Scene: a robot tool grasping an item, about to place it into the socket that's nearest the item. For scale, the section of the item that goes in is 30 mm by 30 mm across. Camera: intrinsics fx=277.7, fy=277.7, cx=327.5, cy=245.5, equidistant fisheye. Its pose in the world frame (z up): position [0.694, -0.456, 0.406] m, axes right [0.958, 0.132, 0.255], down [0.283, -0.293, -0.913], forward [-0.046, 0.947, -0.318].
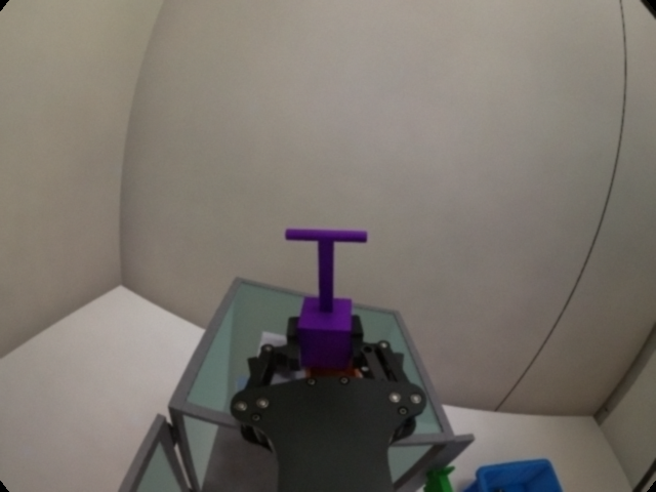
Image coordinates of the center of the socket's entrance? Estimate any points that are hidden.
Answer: (332, 367)
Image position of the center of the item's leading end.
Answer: (326, 351)
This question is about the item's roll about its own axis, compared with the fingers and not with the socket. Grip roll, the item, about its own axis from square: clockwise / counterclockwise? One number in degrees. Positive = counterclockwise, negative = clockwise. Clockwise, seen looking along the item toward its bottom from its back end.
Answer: -8
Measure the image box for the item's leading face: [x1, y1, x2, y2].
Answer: [300, 334, 349, 369]
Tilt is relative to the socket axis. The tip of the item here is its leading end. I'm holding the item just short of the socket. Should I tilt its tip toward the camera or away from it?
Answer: Toward the camera.
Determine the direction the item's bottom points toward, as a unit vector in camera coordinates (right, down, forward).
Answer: [0.00, 0.90, 0.43]
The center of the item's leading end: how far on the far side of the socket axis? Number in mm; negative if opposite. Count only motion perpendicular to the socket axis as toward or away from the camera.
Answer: 5.4
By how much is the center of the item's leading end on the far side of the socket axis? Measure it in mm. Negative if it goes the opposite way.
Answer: 5.4
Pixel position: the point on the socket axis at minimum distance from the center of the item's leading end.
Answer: (335, 359)
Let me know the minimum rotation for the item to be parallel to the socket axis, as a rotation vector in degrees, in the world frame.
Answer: [-8, 14, 0]
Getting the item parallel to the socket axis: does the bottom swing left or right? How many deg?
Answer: Left, 13°
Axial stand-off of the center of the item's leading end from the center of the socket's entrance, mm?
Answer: 6.8 mm
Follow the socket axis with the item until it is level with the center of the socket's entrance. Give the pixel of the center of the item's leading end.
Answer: (323, 358)
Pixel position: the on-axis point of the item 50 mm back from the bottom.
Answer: (325, 290)
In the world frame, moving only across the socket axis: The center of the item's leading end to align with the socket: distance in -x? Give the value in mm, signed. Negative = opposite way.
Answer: -7.1
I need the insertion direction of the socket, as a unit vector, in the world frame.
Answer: [0.00, 0.00, -1.00]
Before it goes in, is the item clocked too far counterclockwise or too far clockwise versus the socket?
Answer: clockwise
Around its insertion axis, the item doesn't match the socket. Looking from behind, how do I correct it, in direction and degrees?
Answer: Counter-clockwise by 7°
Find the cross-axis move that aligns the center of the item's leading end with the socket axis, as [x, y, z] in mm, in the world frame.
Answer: [7.1, -6.2, 0.0]
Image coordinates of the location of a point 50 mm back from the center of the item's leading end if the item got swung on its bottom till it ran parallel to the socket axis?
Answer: (348, 287)
